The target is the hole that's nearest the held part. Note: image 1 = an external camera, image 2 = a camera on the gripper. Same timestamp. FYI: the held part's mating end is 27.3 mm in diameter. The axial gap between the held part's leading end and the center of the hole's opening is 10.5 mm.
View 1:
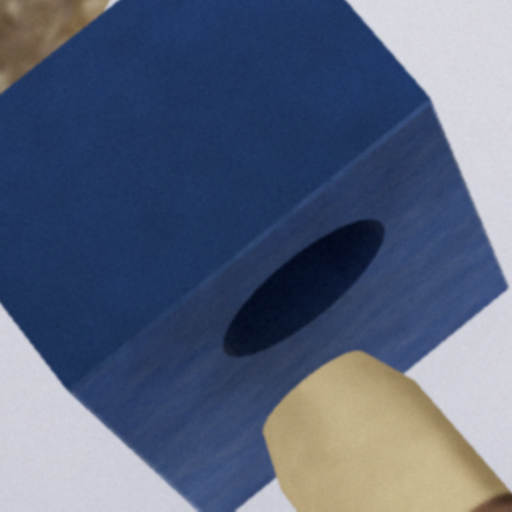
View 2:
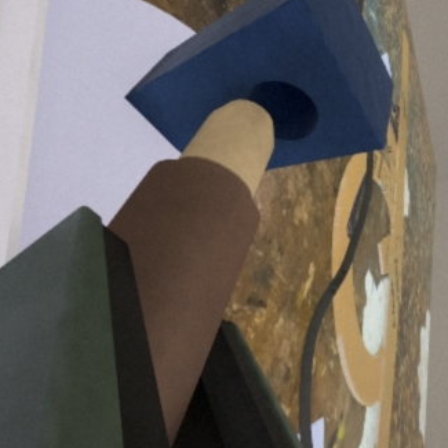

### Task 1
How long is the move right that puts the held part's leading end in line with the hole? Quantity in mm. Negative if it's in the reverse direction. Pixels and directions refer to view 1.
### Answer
8.2
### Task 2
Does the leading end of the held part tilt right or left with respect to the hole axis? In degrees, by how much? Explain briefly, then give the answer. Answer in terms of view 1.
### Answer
Leading end at (310, 388)
10 mm back along its center line: (354, 442)
If it were straight, that would be at (353, 442)
The difference has a component of 0.2 px right
At about 7.26 px/mm, that's 0.2 / 7.26 = 0.0 mm
Its back end leans asin(0.0 / 10) = 0° that way
Answer: 0°
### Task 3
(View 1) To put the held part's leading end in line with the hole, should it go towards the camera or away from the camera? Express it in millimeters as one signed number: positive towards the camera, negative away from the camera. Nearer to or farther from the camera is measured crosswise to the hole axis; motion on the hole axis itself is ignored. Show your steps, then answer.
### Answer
View 1: leading end at (310, 388), hole at (304, 288)
View 2: leading end at (249, 118), hole at (280, 113)
Let g be the gap along the axis, d the offset away from view 1's camera, and s the offset to the right in view 1
s ≈ -8.2 mm
In view 1 it looks 11.2 mm out along the axis: 0.95 g + 0.3 d = 11.2
In view 2 it looks -9.0 mm across the axis (right is positive): -0.6 d + 0.8 s = -9.0
Solving: g = 10.5 mm, d = 4.1 mm
Answer: 4.1
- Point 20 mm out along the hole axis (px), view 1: (392, 396)
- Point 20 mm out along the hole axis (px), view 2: (262, 151)
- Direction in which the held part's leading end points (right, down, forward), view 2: [0.35, -0.73, 0.59]
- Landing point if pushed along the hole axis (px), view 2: (259, 99)
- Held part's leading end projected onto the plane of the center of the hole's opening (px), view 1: (264, 332)
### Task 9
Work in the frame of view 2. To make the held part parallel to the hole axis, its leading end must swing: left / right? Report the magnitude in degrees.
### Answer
0°
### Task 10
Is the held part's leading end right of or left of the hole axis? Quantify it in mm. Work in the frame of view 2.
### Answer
9.0 mm left
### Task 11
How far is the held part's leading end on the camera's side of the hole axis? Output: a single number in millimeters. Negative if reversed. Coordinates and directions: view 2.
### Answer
1.2
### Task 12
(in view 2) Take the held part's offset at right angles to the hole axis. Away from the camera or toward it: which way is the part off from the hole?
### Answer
toward
